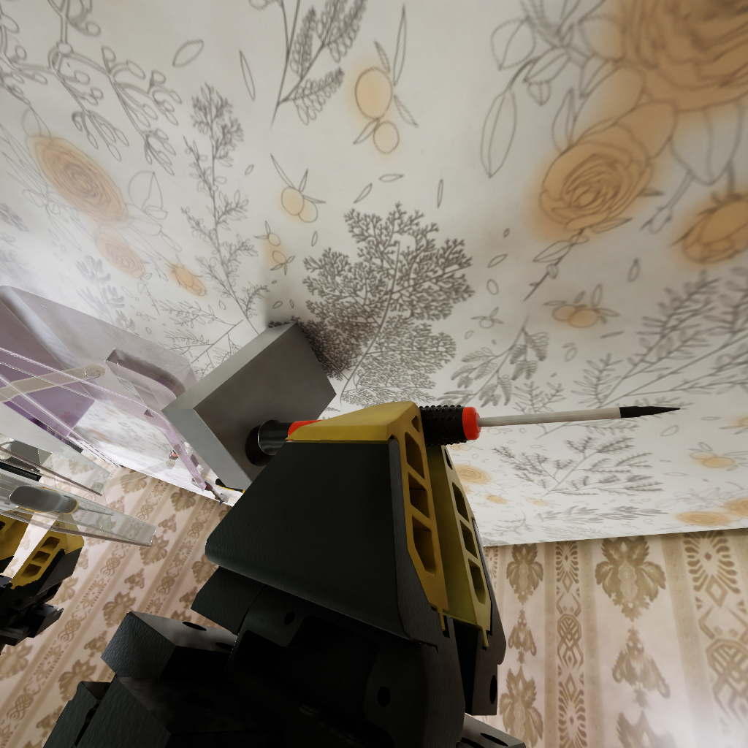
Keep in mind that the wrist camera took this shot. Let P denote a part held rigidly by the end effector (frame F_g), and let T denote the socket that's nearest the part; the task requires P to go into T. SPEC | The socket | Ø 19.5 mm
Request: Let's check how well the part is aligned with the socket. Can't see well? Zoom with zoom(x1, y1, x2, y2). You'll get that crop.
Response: zoom(200, 400, 300, 500)
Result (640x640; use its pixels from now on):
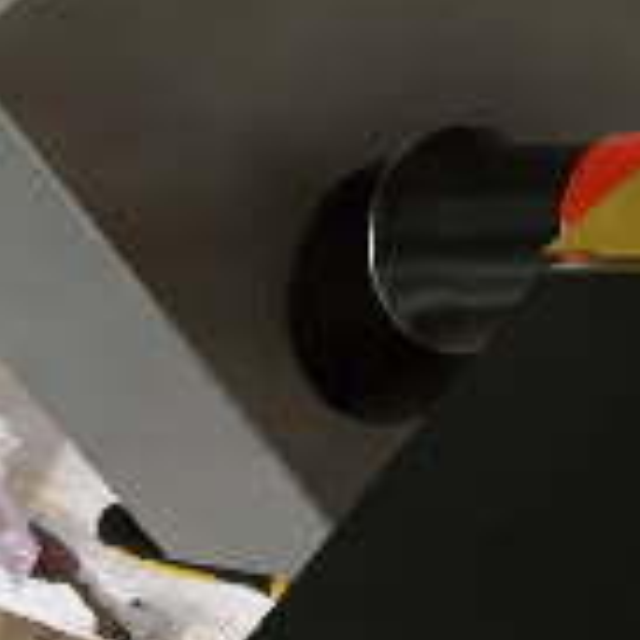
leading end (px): (446, 238)
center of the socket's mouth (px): (400, 289)
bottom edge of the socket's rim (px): (386, 426)
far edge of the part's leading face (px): (528, 242)
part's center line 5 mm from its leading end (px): (496, 234)
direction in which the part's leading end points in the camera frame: [-0.85, 0.14, 0.50]
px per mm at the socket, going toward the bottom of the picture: 13.9
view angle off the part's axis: 42°
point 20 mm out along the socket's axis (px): (587, 298)
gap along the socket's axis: 0.84 cm
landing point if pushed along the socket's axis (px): (371, 236)
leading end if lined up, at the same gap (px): (476, 293)

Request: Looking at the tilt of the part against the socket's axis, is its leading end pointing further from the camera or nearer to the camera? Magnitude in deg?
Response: nearer, 3°

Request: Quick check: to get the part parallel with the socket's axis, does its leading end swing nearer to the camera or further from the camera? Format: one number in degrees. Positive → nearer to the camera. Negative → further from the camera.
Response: -3

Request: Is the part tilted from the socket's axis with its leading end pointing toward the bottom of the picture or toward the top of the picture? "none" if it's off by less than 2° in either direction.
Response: down

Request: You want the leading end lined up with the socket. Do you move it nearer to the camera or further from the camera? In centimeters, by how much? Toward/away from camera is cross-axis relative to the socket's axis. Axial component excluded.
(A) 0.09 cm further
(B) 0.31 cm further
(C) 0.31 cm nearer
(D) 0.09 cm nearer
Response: B
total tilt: 5°
